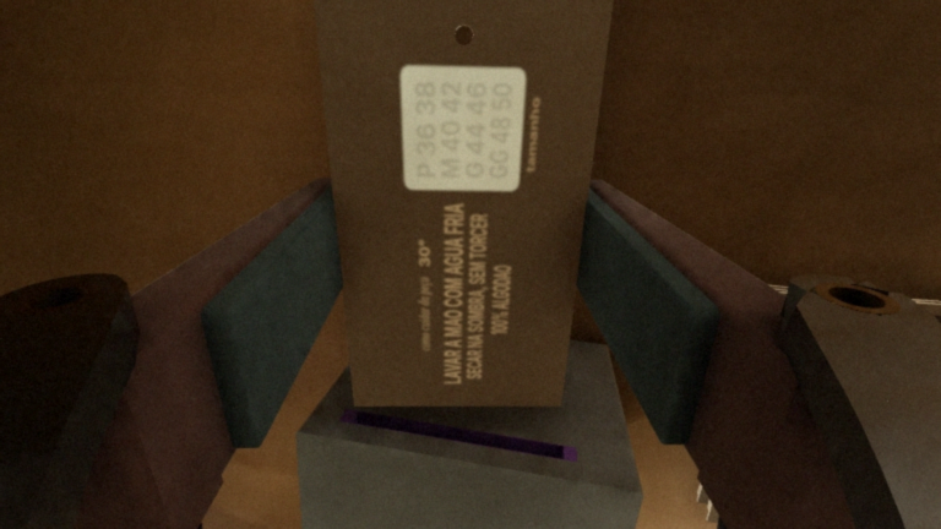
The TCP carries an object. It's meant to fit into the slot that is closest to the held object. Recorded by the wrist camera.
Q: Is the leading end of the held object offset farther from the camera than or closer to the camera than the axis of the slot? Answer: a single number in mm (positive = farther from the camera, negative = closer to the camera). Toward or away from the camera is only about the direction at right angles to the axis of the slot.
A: -0.1
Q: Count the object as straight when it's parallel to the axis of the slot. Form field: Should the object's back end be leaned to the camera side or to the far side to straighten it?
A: The back end should be leaned 4° to the far side.
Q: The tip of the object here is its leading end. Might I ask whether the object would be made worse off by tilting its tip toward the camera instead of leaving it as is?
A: No
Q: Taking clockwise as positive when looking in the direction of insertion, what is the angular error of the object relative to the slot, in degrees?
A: -11°
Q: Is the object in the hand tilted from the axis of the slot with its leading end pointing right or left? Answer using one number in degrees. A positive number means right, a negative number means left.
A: 3
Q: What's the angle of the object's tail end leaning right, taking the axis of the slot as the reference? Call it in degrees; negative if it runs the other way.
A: -3
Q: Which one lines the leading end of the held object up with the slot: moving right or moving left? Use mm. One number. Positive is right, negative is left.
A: 0.0
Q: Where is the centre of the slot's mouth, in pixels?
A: (456, 434)
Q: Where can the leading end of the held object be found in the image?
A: (458, 404)
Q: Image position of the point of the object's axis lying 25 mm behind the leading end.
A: (459, 315)
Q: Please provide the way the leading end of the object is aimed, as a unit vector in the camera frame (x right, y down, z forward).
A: [-0.02, 0.91, 0.41]
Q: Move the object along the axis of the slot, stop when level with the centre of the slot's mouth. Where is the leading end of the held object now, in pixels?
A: (456, 434)
